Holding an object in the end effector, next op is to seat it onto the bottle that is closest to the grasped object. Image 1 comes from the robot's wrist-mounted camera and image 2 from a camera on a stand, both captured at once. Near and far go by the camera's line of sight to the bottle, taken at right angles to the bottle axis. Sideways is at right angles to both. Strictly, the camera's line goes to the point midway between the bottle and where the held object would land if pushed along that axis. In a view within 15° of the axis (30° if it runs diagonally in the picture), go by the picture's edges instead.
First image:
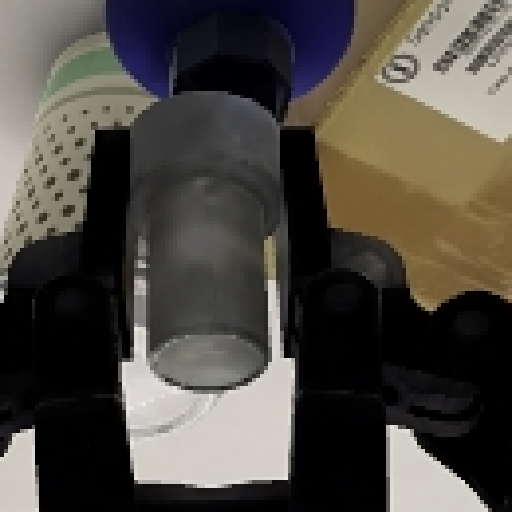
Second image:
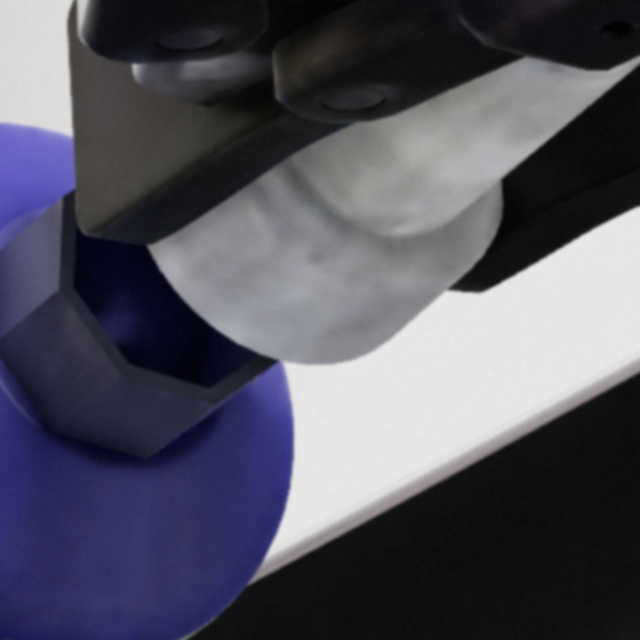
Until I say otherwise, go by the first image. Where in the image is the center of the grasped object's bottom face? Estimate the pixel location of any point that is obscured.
(204, 146)

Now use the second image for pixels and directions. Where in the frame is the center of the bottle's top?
(172, 277)

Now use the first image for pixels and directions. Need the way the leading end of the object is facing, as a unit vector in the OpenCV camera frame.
[-0.10, -0.76, 0.64]

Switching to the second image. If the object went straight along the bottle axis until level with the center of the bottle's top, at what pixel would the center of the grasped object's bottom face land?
(218, 257)

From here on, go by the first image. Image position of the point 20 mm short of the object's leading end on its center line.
(205, 233)

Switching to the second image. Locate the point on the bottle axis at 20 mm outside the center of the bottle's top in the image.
(294, 177)

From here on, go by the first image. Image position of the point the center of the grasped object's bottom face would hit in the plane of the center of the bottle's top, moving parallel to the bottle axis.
(204, 109)

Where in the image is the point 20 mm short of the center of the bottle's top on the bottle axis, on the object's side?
(233, 180)

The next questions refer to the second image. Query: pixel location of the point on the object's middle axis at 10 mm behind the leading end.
(336, 160)

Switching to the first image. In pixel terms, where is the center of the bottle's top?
(231, 99)

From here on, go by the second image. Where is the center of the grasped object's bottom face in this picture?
(275, 210)

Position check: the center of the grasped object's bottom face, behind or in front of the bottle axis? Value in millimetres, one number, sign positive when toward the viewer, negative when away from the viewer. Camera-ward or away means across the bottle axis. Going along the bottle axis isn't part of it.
-5

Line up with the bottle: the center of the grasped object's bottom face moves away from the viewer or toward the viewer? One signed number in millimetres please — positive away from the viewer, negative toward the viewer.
-5
